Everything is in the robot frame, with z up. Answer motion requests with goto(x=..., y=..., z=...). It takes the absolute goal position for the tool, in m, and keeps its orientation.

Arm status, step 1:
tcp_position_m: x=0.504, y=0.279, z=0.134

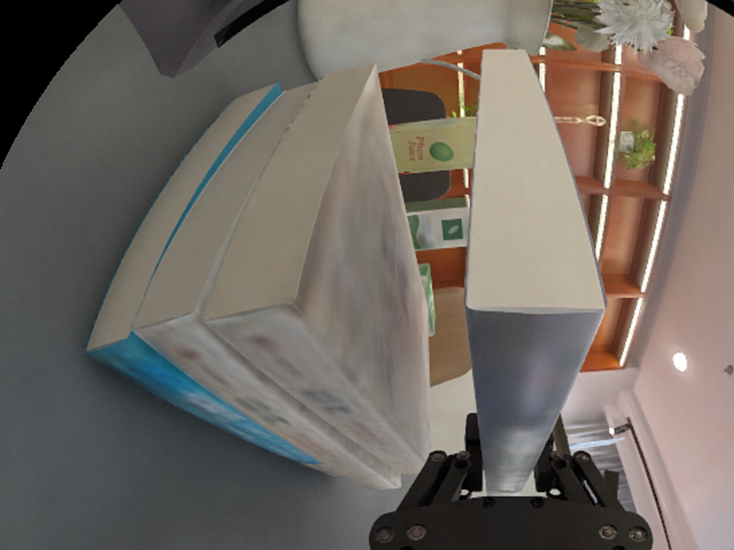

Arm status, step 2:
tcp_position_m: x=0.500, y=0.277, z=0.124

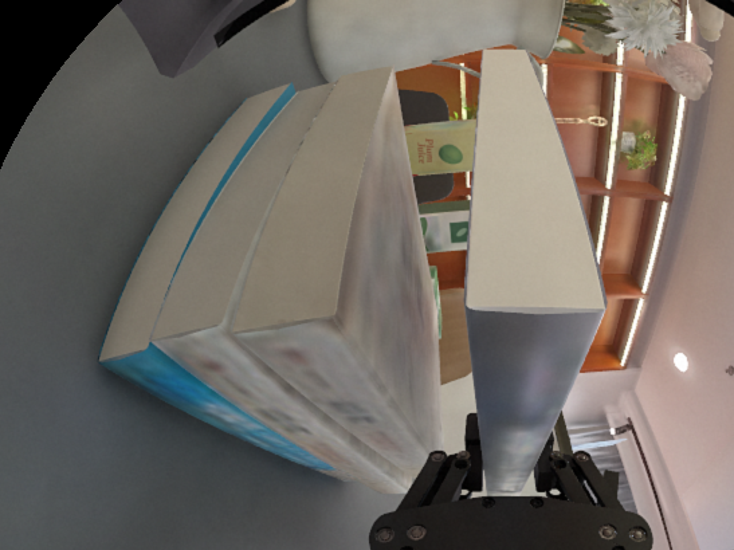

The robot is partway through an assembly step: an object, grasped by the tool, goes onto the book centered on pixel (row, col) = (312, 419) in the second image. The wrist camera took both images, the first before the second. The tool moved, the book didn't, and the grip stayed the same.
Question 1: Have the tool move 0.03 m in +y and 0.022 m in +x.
goto(x=0.522, y=0.307, z=0.124)
